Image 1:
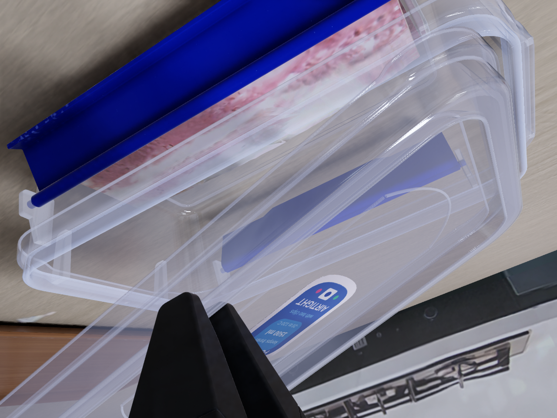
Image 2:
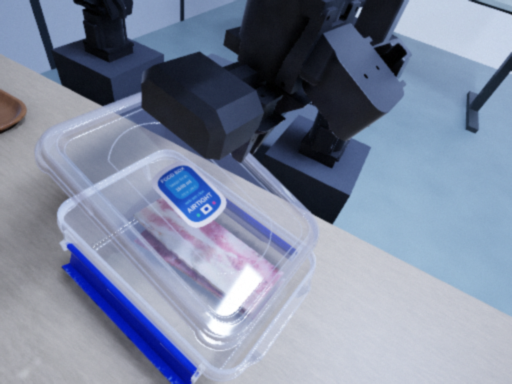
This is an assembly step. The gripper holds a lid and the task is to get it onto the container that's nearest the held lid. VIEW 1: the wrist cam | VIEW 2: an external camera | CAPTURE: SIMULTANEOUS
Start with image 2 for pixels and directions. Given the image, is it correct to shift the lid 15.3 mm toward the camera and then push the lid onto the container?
No. Swing the lid's back end 11 degrees left and 11 degrees away from the camera, pivoting on its leading end. Then make that move, and slide it straight on.
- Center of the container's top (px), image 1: (292, 227)
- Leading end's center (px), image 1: (277, 297)
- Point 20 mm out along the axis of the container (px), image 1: (304, 269)
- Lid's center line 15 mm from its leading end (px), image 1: (295, 328)
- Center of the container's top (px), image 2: (190, 233)
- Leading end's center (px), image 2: (191, 197)
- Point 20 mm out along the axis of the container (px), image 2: (190, 220)
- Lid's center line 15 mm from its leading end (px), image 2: (195, 188)
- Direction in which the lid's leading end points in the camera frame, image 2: [-0.38, 0.49, 0.78]
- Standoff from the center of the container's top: 30.4 mm
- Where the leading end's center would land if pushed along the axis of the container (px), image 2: (190, 219)
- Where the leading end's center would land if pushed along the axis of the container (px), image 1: (260, 230)

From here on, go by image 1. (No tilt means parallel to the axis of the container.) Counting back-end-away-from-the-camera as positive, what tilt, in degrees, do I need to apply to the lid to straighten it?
6 degrees

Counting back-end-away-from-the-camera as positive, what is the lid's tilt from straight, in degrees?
-6 degrees
